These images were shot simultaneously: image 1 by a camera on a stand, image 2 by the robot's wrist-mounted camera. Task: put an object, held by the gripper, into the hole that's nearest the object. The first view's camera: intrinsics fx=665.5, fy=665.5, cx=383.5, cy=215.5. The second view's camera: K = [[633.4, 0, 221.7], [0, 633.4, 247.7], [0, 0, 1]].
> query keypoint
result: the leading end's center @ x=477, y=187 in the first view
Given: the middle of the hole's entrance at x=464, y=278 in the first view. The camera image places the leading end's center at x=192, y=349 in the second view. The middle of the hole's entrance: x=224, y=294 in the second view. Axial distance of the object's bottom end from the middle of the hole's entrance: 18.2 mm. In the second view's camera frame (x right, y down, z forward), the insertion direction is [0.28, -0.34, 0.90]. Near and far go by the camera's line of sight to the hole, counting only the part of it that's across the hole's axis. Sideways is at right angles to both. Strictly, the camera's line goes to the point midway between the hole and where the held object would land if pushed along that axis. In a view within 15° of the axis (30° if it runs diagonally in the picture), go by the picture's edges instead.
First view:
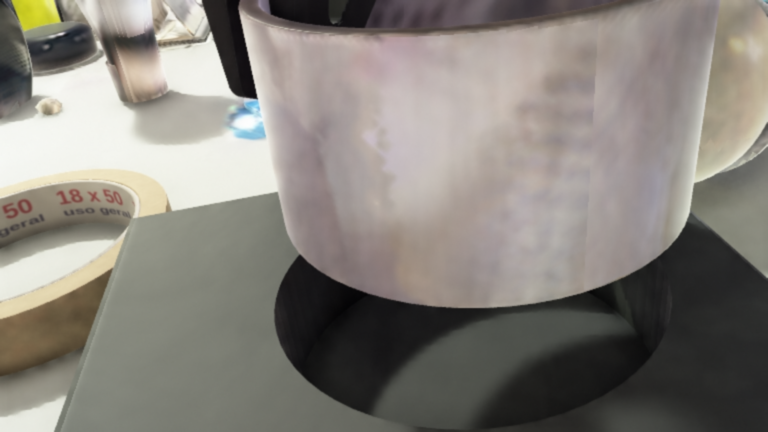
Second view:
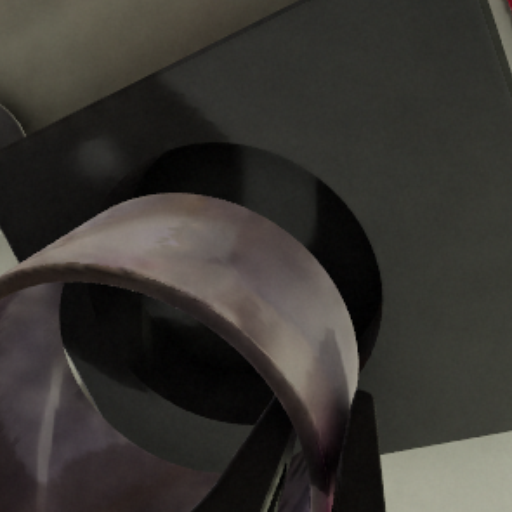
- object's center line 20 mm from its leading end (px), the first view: x=473, y=95
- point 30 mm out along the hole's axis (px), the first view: x=453, y=150
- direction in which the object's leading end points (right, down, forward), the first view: [0.11, 0.86, 0.50]
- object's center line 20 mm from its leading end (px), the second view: x=162, y=394
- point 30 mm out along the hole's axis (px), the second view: x=187, y=349
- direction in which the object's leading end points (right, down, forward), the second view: [0.29, -0.35, 0.89]
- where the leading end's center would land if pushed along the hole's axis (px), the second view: x=214, y=316
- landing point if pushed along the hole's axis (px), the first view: x=482, y=260

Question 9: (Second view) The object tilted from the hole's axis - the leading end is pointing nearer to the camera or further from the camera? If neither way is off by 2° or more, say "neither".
neither

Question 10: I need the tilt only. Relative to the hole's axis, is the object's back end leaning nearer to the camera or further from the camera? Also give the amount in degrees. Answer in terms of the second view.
1° further

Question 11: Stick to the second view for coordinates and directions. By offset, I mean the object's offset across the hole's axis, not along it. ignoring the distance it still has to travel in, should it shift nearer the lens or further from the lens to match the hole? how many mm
nearer the lens, 7.4 mm

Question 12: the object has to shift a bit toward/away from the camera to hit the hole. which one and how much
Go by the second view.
toward, 7.4 mm
